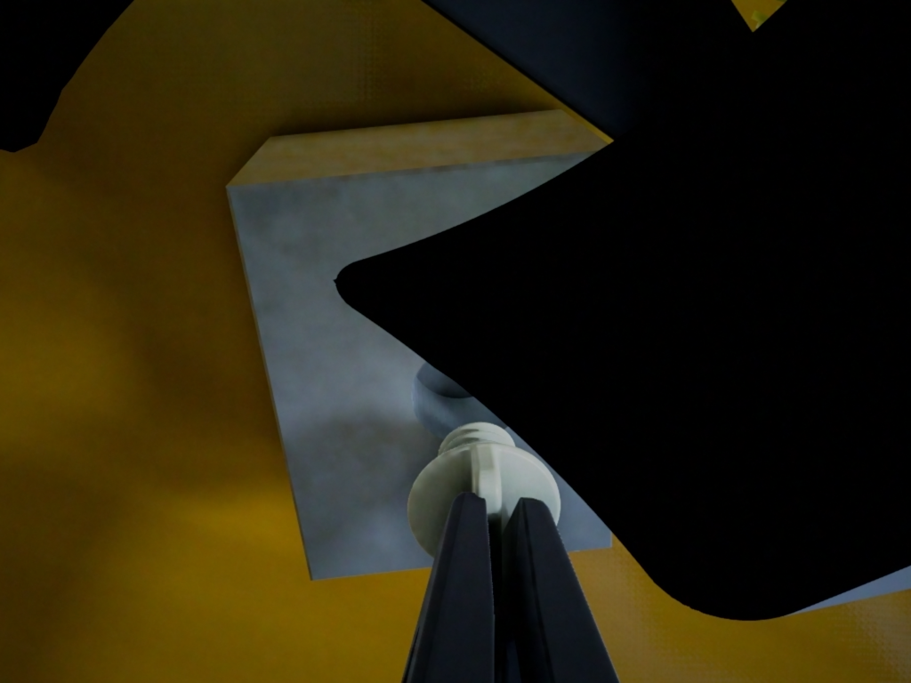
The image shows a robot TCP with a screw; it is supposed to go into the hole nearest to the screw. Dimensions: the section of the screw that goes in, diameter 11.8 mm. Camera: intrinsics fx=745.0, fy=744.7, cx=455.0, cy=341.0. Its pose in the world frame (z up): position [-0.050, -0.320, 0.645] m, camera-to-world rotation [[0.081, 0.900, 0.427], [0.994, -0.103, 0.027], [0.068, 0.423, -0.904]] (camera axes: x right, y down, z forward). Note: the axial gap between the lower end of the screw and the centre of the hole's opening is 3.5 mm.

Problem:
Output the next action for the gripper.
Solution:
Swing the screw's rear end 3° away from the viewer, pivoting on its leading end. Shift the screw 7.9 mm toward the viewer. Then guide it straight in.

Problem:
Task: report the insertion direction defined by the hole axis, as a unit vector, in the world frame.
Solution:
[0.00, 0.00, -1.00]

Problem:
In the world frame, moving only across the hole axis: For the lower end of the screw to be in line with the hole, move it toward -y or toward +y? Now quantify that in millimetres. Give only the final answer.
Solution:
-y, 0.6 mm

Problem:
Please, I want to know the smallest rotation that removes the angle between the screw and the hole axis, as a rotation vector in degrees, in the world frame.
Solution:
[-1, 2, 0]

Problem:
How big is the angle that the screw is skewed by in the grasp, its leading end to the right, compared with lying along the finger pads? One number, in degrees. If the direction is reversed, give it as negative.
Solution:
-1
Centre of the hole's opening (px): (467, 394)
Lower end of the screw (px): (477, 451)
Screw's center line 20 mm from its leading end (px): (488, 533)
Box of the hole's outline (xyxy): [411, 344, 524, 442]
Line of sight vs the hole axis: 30°
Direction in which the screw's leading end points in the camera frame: [-0.05, -0.39, 0.92]
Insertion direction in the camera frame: [-0.07, -0.42, 0.90]
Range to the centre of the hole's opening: 11.3 cm
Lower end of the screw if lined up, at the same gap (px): (469, 406)
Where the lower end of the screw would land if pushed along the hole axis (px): (475, 438)
